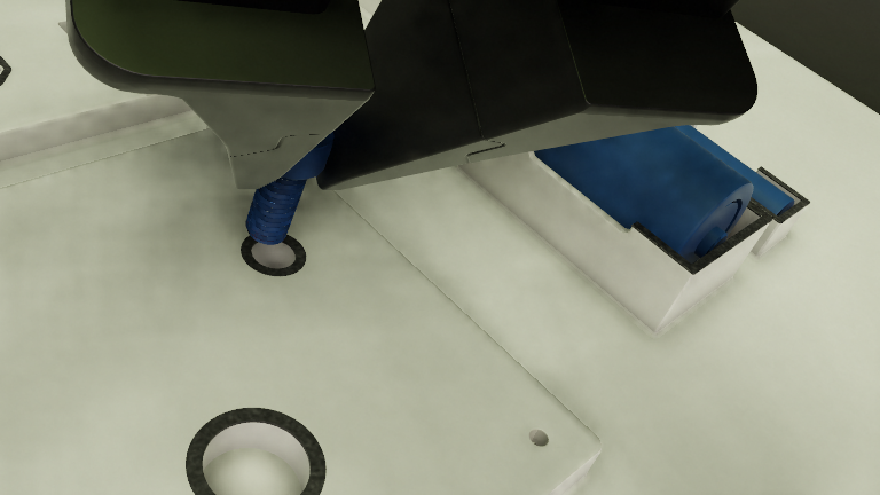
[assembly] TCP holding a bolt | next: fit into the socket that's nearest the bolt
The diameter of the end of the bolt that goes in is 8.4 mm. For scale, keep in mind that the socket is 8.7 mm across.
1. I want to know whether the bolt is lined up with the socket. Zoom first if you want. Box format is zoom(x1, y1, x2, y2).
zoom(180, 160, 340, 320)
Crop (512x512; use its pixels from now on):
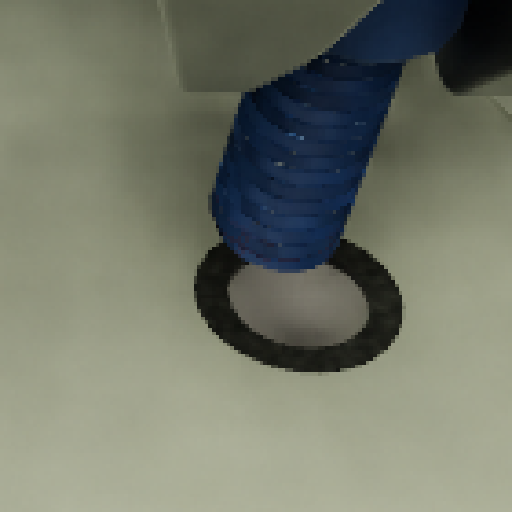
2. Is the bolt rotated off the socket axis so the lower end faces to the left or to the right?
Left
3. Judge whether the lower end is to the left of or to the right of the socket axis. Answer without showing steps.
Left
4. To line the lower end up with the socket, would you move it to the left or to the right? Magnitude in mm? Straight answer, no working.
Right, 2.5 mm
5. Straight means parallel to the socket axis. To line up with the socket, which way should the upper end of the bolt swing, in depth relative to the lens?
Away from the lens
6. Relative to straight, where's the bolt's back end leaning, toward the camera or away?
It's leaning toward the camera.
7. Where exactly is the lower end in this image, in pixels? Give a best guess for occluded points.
[275, 220]
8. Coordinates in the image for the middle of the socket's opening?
[300, 297]
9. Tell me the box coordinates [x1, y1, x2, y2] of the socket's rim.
[228, 248, 371, 347]
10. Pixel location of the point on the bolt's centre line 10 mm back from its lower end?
[309, 110]
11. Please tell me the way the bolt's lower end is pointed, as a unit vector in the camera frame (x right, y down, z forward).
[-0.33, 0.63, 0.70]
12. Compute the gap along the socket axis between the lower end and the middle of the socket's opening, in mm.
5.6 mm
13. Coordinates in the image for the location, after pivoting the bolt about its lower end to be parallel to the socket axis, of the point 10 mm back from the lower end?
[302, 95]
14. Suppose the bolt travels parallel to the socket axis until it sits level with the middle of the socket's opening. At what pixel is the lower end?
[261, 286]
